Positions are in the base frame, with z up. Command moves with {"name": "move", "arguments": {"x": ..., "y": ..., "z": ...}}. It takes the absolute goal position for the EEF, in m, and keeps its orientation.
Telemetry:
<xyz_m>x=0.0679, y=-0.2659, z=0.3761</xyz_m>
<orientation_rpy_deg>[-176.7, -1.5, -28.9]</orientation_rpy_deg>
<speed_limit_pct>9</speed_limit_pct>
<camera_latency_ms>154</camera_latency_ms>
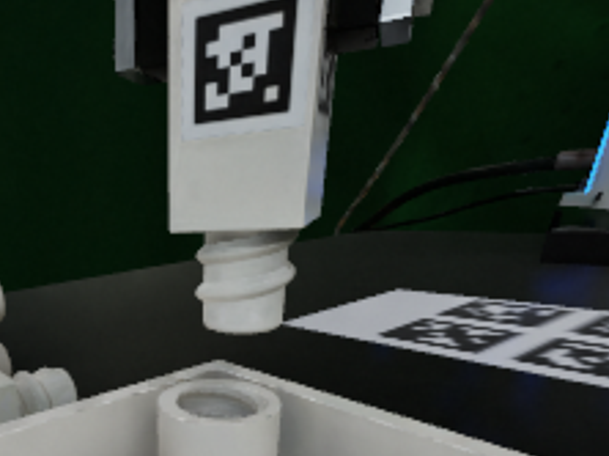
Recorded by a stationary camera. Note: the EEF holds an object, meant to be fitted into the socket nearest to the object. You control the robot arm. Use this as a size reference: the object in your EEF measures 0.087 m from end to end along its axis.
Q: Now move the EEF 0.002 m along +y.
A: {"name": "move", "arguments": {"x": 0.0679, "y": -0.2639, "z": 0.3761}}
